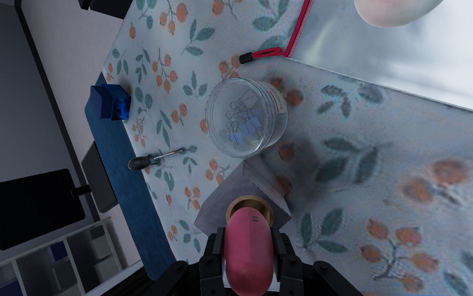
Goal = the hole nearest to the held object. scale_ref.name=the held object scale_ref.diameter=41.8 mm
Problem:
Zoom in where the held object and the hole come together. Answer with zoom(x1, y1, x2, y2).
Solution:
zoom(150, 126, 320, 296)
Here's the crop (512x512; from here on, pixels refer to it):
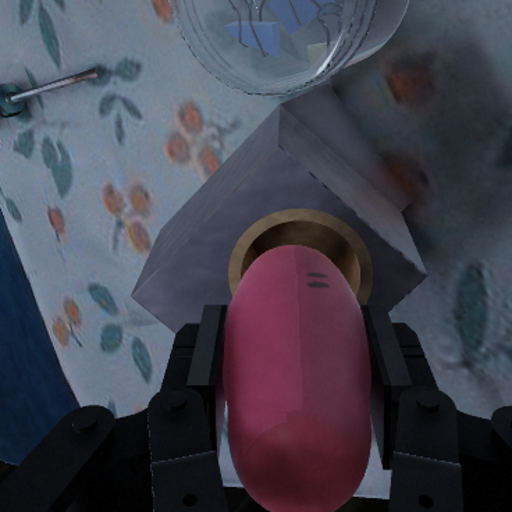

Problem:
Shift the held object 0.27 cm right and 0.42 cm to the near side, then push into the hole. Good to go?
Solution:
Not yet. That move goes the wrong way. Move the held object 0.27 cm right and 0.42 cm to the far side. Then guide it straight in.

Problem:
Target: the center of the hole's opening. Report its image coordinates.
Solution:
x=300, y=276

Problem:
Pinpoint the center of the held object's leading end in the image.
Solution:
x=292, y=290

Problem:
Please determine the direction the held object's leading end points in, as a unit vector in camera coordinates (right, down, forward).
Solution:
[0.03, -0.20, 0.98]

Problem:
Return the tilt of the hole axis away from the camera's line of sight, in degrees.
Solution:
30.2

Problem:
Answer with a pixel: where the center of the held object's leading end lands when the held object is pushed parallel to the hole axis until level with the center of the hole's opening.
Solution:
x=292, y=265

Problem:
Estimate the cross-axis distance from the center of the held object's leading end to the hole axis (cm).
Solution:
0.50
